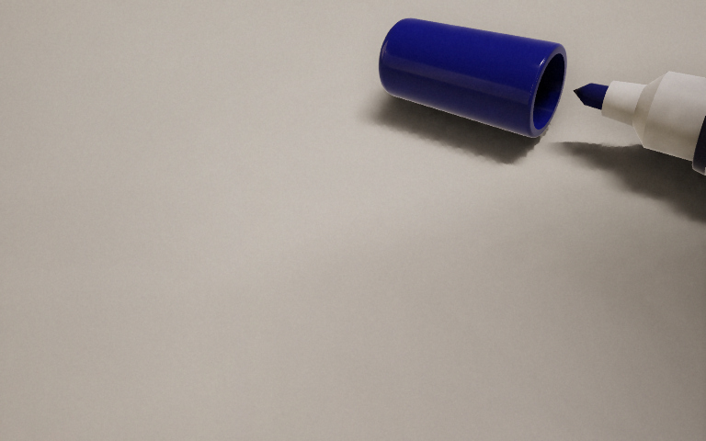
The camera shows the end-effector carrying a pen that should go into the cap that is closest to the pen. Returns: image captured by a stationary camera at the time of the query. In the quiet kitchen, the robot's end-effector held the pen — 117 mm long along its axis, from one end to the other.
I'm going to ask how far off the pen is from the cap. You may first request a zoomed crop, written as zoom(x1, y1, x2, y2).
zoom(446, 0, 706, 260)
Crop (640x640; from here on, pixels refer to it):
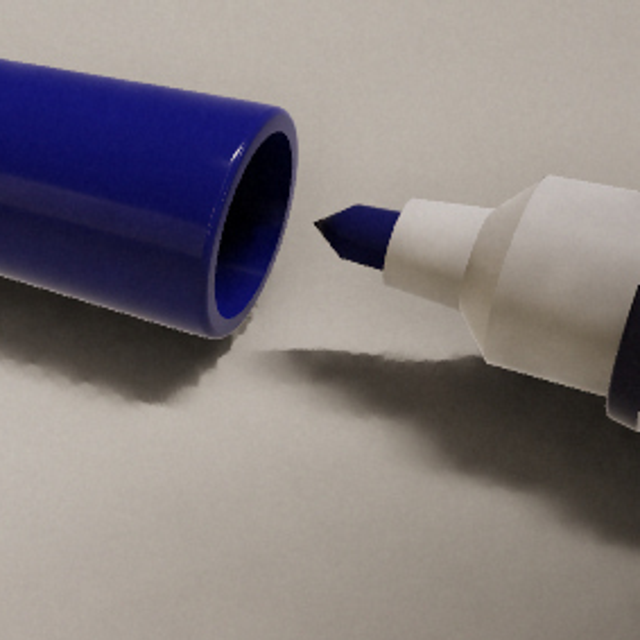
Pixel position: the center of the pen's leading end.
[312, 222]
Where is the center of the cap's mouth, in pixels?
[254, 226]
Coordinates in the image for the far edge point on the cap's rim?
[280, 232]
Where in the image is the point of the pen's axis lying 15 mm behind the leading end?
[505, 267]
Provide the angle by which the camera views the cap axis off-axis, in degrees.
73
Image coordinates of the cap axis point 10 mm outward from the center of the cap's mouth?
[375, 255]
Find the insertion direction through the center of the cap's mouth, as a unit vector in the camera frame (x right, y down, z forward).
[-0.82, -0.31, 0.48]
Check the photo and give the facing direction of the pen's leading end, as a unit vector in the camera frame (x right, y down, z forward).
[-0.82, -0.31, 0.48]
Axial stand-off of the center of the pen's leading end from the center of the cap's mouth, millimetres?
4.8 mm
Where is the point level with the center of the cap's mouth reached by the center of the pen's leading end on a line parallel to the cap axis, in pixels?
[255, 209]
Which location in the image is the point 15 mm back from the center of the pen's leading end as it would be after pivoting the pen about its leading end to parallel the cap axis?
[505, 267]
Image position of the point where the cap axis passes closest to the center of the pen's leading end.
[311, 240]
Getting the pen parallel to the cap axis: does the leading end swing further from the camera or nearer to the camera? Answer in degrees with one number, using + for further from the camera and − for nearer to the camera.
0
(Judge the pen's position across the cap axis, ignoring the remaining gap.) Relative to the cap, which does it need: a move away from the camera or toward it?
away
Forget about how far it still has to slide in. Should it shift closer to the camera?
No
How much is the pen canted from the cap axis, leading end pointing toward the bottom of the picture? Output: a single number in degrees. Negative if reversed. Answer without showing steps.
0
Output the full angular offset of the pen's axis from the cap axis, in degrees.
0
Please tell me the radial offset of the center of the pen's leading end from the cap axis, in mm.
1.7
